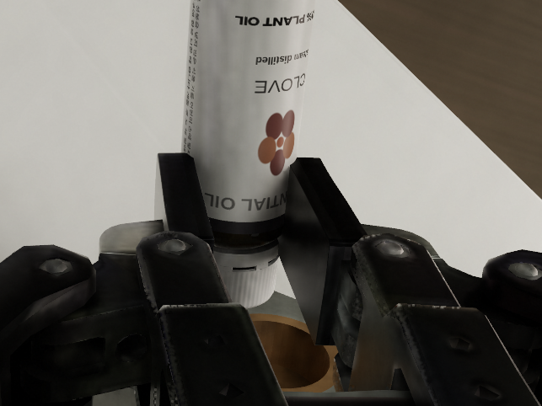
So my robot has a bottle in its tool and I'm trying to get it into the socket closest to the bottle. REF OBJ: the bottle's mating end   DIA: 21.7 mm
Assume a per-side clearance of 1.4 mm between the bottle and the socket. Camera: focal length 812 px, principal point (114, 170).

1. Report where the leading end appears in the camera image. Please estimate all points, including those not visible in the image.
(226, 285)

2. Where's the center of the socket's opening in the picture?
(273, 352)

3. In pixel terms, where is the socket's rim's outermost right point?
(330, 361)

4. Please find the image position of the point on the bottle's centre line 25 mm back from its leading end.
(235, 183)

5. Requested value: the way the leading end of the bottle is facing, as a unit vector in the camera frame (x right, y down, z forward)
[-0.02, 0.92, 0.39]

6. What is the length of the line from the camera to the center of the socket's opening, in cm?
18.6 cm

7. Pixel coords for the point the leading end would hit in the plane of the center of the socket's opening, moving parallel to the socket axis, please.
(221, 327)

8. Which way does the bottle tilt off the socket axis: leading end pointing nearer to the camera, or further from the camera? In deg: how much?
0 deg

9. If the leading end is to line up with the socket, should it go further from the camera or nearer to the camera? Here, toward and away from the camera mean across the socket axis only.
Nearer

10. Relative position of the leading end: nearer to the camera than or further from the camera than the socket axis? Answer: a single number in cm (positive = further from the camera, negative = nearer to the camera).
0.64

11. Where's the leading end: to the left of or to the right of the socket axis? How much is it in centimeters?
1.20 cm left

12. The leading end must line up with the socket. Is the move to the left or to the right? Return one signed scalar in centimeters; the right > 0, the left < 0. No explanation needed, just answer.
1.20

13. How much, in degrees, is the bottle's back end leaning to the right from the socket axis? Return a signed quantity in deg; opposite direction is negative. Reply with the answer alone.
-1

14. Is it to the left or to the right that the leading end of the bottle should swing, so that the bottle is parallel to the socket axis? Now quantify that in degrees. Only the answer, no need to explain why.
1 deg left

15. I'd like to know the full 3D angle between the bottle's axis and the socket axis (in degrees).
1
